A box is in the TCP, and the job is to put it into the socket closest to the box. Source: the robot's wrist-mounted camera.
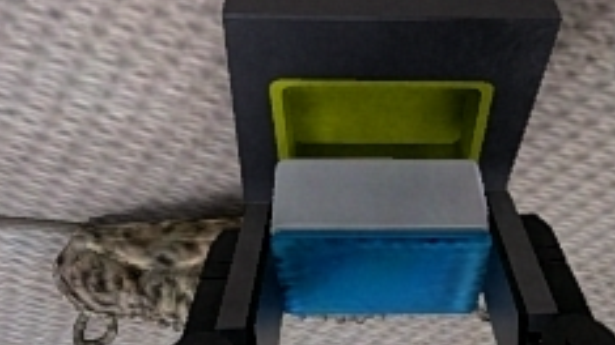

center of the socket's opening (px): (380, 135)
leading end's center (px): (376, 199)
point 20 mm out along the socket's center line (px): (385, 205)
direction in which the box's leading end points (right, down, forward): [-0.02, -0.65, 0.76]
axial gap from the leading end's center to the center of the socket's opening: 16.4 mm
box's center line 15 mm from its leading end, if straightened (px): (380, 259)
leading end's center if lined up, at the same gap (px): (384, 191)
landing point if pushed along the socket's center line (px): (372, 143)
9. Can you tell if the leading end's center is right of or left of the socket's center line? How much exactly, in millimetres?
left, 2.0 mm
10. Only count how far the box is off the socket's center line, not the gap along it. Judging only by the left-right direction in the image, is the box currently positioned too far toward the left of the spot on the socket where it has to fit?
Yes
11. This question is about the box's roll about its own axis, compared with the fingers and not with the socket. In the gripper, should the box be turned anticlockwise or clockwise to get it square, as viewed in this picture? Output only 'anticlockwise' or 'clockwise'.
anticlockwise
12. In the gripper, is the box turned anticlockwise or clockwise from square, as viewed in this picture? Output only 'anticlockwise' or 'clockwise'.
clockwise
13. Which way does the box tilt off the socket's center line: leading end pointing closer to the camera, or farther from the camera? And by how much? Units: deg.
0°
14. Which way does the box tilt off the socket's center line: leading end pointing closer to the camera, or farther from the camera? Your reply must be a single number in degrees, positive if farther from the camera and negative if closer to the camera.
0
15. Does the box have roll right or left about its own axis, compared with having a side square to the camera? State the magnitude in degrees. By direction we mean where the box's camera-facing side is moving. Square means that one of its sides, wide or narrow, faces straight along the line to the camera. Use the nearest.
right, 5°
